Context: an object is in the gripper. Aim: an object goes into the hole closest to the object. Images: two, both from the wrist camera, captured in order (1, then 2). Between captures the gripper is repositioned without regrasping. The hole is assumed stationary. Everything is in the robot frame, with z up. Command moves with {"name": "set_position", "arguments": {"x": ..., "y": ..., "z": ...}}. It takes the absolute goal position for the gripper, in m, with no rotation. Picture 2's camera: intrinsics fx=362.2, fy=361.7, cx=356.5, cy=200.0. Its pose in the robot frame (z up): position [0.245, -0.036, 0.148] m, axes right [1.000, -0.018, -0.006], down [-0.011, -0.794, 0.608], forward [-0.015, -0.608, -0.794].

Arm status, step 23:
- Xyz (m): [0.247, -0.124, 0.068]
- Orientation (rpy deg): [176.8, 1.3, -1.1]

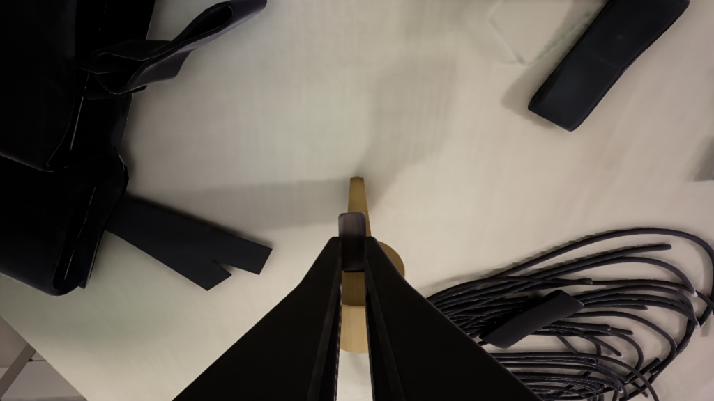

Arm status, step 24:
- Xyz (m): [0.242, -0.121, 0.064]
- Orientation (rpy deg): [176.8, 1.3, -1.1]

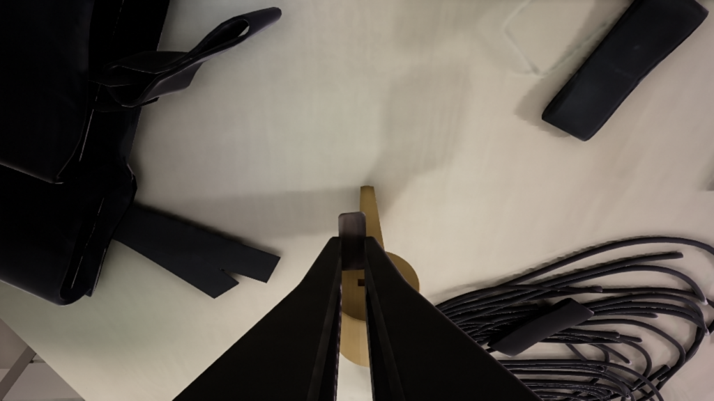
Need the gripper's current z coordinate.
0.064 m

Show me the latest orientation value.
[176.8, 1.3, -1.1]

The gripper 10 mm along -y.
{"name": "set_position", "arguments": {"x": 0.242, "y": -0.131, "z": 0.064}}

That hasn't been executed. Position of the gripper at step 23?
[0.247, -0.124, 0.068]
